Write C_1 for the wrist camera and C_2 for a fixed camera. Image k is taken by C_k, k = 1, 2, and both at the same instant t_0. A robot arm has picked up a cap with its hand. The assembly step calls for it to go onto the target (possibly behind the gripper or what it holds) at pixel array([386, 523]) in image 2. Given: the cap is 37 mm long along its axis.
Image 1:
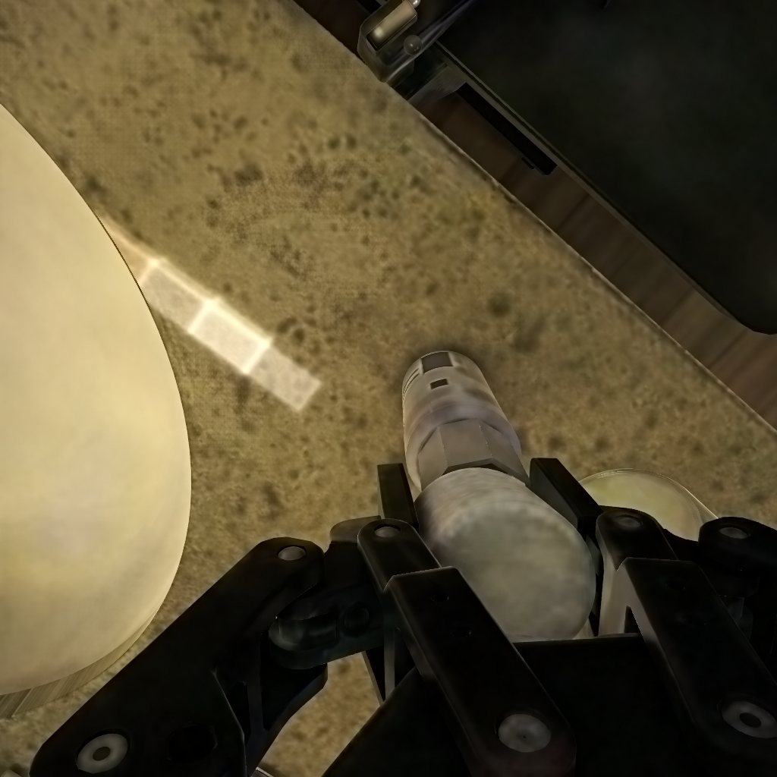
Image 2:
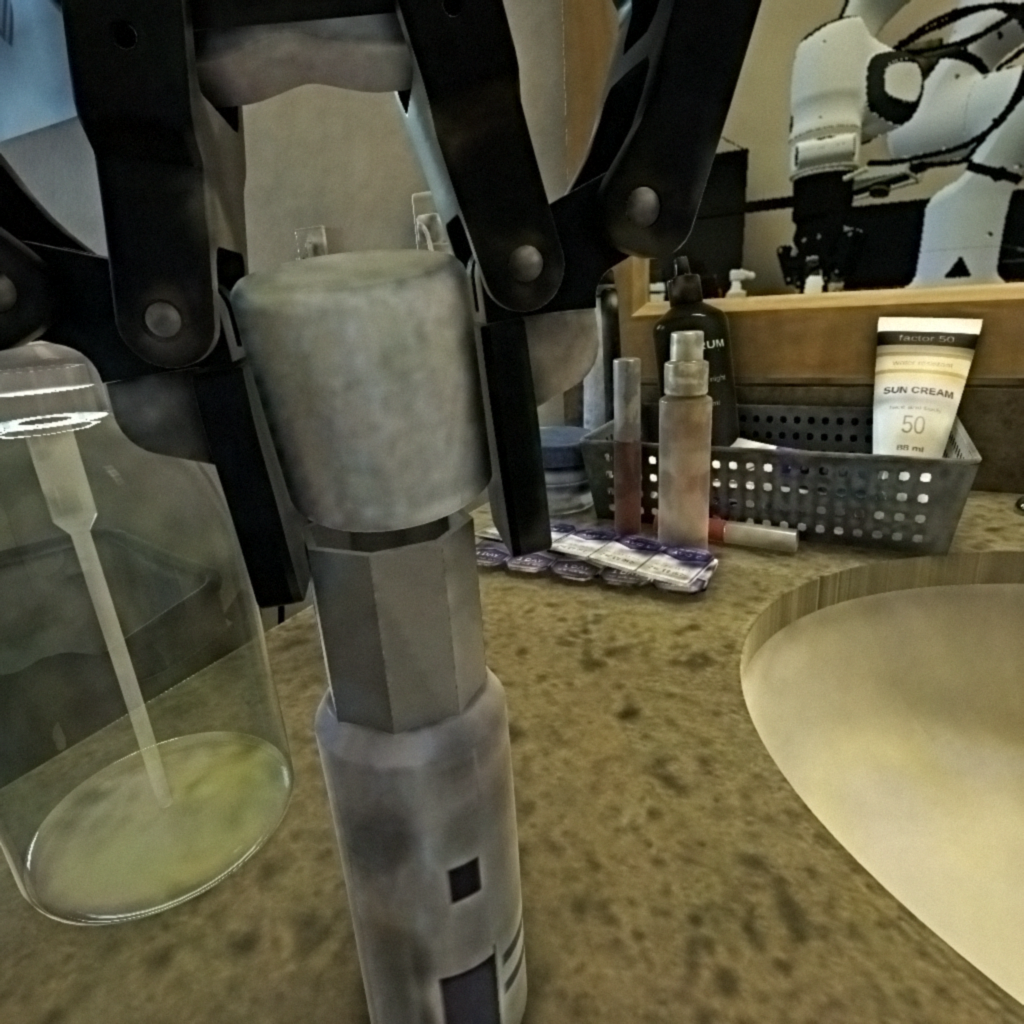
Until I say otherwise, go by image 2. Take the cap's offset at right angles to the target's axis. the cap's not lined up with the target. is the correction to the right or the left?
to the left

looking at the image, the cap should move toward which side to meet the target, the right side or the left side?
the left side

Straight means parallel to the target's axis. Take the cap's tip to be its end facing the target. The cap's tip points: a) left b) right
b

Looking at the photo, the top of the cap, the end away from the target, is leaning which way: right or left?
left

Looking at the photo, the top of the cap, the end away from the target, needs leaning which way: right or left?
right

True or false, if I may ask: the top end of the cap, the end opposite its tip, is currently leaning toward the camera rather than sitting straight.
True

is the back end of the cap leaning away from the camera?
no

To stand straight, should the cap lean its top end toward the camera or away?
away

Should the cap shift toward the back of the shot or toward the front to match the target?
Toward the front

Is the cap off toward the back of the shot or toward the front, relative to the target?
Toward the back
